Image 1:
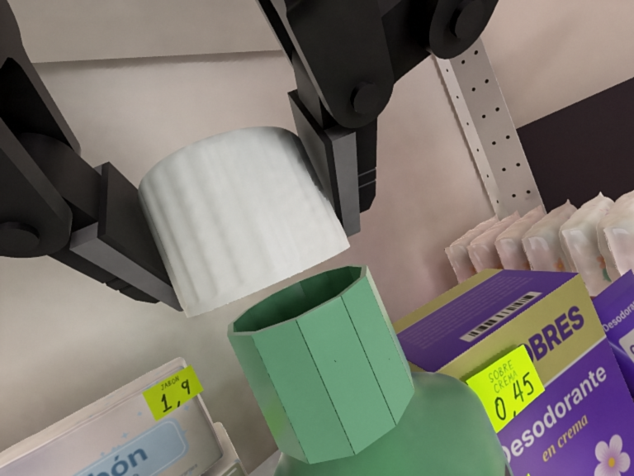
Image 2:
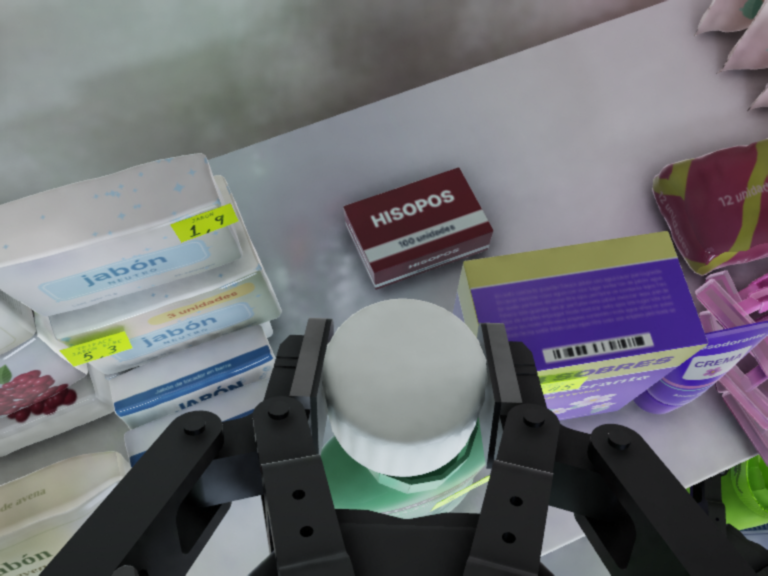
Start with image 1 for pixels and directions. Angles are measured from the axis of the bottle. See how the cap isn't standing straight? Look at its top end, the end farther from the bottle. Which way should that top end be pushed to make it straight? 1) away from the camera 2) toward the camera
2
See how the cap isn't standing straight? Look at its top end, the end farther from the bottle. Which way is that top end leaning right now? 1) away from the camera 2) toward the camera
1
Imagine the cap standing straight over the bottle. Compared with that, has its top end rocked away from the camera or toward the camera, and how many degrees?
Away from the camera, 5 degrees.
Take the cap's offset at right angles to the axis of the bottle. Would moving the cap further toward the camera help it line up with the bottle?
Yes
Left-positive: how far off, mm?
4.2 mm
